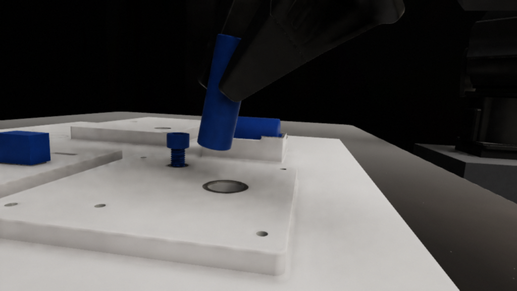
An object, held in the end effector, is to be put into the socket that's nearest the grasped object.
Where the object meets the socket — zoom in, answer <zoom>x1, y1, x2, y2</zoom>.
<zoom>90, 10, 330, 250</zoom>
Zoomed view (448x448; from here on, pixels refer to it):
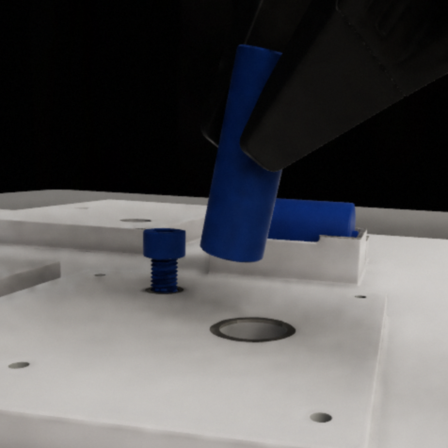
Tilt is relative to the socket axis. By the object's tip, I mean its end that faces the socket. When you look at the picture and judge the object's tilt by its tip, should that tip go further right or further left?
The tip should go further right.
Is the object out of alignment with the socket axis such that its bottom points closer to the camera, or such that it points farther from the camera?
Farther
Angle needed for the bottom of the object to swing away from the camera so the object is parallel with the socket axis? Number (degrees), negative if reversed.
-6
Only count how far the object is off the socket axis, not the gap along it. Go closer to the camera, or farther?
Closer.
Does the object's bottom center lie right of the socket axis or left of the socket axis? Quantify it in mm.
6.1 mm left
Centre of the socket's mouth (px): [253, 328]
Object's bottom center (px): [231, 252]
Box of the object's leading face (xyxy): [199, 242, 262, 263]
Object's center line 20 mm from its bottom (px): [247, 175]
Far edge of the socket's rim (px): [253, 319]
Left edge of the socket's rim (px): [218, 328]
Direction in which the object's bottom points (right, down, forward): [-0.23, 0.95, 0.23]
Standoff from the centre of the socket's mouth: 18.6 mm
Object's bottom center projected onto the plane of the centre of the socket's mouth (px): [229, 323]
